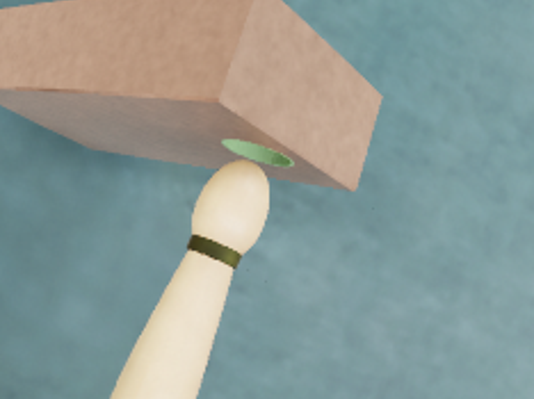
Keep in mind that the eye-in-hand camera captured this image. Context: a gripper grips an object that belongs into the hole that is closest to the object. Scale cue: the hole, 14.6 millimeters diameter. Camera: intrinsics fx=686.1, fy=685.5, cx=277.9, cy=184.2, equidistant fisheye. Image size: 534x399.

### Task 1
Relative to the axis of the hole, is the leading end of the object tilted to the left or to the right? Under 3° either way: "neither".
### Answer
Right
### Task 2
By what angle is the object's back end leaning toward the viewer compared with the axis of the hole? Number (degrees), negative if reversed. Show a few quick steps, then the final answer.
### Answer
If it were straight, the object would be seen about 79° from end-on
It's seen about 77° from end-on
Its back end leans 79 - 77 = 2° toward the viewer, so its leading end points away from the viewer
=> +2
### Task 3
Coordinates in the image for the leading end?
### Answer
[251, 163]
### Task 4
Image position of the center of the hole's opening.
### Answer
[257, 153]
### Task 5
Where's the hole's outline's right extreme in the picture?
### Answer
[291, 164]
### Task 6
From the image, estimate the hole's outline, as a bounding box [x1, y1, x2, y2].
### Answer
[224, 140, 291, 165]
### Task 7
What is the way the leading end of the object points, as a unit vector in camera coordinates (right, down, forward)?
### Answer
[0.37, -0.90, 0.21]
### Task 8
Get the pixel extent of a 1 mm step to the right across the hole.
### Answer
4.8
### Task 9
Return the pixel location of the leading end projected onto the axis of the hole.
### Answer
[252, 168]
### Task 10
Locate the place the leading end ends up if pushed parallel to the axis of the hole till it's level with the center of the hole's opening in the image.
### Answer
[256, 147]
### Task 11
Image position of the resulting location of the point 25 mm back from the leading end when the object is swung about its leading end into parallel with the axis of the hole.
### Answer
[213, 282]
